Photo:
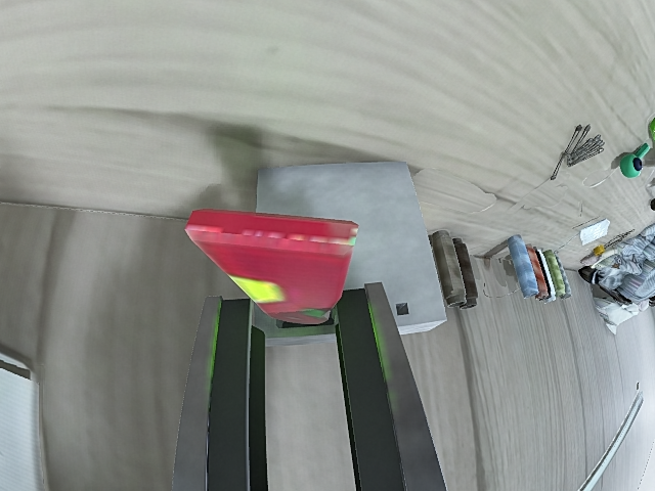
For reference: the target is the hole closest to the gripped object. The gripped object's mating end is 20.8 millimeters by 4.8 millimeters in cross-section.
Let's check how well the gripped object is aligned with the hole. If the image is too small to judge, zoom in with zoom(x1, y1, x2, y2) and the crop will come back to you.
zoom(190, 190, 370, 370)
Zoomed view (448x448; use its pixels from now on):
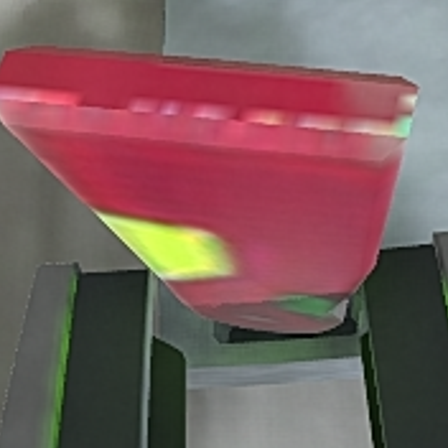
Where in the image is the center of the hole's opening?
[287, 318]
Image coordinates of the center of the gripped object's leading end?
[272, 316]
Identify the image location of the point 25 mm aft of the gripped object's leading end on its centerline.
[256, 279]
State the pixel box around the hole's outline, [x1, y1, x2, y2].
[212, 292, 362, 343]
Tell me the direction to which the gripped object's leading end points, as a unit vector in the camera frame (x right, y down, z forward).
[-0.02, 0.39, 0.92]
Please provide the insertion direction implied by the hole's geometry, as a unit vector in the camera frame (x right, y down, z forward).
[-0.02, 0.44, 0.90]
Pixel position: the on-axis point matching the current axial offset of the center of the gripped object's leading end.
[286, 313]
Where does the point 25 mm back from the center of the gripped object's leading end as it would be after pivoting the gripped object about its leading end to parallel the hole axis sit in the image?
[256, 267]
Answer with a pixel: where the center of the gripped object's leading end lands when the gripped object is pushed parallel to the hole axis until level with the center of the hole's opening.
[273, 321]
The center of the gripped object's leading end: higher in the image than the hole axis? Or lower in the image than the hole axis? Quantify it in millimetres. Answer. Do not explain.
0.5 mm lower
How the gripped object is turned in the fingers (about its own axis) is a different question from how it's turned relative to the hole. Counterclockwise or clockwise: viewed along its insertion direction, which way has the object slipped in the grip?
It has slipped clockwise in the grip.
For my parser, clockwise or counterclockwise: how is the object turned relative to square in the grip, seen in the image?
clockwise
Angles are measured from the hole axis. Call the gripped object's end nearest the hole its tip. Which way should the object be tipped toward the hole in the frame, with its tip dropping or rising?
dropping
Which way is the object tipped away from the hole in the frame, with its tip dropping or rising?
rising
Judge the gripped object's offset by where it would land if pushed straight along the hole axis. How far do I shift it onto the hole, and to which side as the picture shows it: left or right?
2.1 mm to the right
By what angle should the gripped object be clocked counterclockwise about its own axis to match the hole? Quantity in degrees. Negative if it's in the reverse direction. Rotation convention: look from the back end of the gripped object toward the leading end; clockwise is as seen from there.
10
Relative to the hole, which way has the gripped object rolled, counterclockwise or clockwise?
Clockwise
